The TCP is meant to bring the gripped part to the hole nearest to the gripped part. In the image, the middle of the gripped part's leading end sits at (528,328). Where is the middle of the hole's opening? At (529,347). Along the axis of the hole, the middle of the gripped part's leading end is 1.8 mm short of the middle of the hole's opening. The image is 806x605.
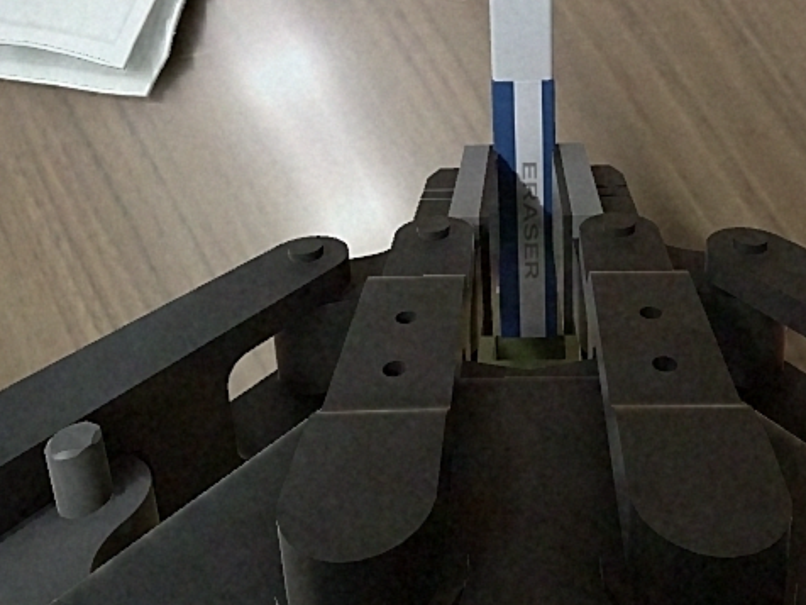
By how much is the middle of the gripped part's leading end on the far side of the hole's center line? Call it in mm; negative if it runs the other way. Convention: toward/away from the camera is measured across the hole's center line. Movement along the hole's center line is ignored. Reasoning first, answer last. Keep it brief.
Leading end at (528,328), hole at (529,347)
Gap along the axis ≈ 1.8 mm
Pushed straight in, it lands at (529,336)
Its miss has a component of 11.1 px to the far side
Scale that way ≈ 2.33 px/mm
Offset = 11.1 / 2.33 = 4.8 mm
So: 4.8

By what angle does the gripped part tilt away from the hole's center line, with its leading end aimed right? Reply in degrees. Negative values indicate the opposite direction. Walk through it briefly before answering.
Leading end at (528,328)
50 mm back along its center line: (523,113)
If it were straight, that would be at (518,105)
The difference has a component of 4.2 px right
At about 4.86 px/mm, that's 4.2 / 4.86 = 0.9 mm
Its tail end leans asin(0.9 / 50) = 1° that way, so its leading end points left
So: -1

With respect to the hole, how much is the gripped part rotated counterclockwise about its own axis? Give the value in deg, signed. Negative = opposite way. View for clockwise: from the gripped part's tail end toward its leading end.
3

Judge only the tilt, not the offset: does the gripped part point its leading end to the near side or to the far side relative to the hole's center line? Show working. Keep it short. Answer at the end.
Leading end at (528,328)
50 mm back along its center line: (523,113)
If it were straight, that would be at (518,105)
The difference has a component of 5.8 px to the near side
At about 0.98 px/mm, that's 5.8 / 0.98 = 5.9 mm
Its tail end leans asin(5.9 / 50) = 7° that way, so its leading end points to the far side
So: Far side

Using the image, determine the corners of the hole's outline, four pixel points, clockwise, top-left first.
(495,335), (565,334), (565,359), (491,360)

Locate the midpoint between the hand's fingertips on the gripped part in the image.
(525,201)

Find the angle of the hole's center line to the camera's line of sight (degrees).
61 deg

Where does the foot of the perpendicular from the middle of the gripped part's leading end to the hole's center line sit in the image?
(529,339)
